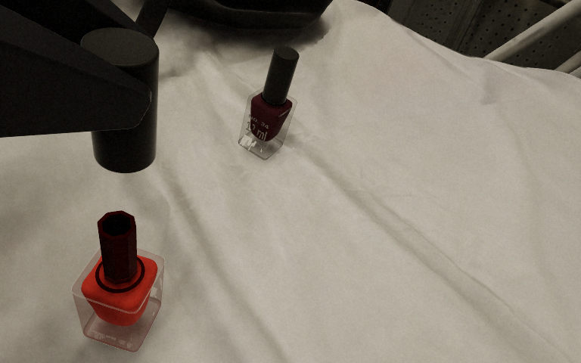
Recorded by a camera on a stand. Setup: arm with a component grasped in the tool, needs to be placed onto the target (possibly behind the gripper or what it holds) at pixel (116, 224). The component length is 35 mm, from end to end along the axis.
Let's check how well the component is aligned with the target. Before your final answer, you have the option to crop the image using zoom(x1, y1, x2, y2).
zoom(0, 0, 330, 330)
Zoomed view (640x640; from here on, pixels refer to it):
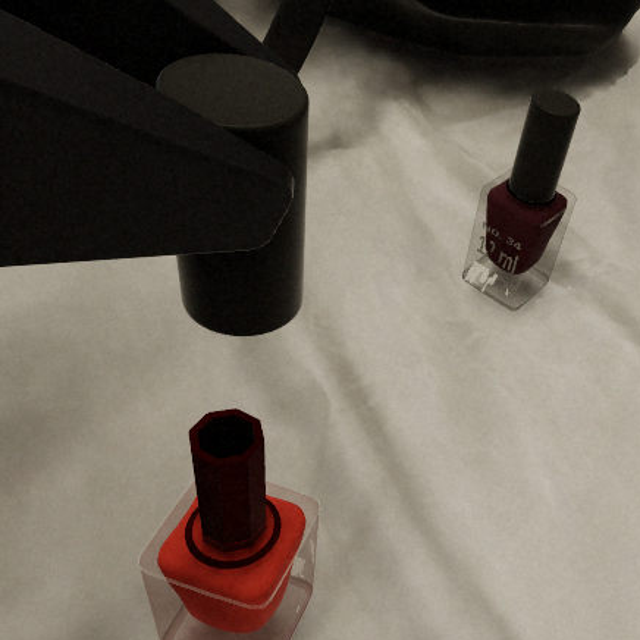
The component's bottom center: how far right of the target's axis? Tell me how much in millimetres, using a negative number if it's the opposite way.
4
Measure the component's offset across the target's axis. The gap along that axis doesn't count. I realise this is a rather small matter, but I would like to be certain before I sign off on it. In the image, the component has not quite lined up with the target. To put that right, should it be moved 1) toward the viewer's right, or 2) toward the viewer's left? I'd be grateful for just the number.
2
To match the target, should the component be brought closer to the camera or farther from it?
Closer
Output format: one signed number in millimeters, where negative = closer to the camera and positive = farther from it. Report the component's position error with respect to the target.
1
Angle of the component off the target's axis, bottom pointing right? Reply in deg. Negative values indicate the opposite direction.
0.1
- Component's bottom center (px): (244, 296)
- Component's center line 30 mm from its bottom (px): (236, 121)
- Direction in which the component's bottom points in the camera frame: [-0.26, 0.67, 0.70]
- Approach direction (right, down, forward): [-0.26, 0.67, 0.69]
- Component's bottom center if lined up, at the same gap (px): (216, 302)
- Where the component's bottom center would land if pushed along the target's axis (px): (249, 429)
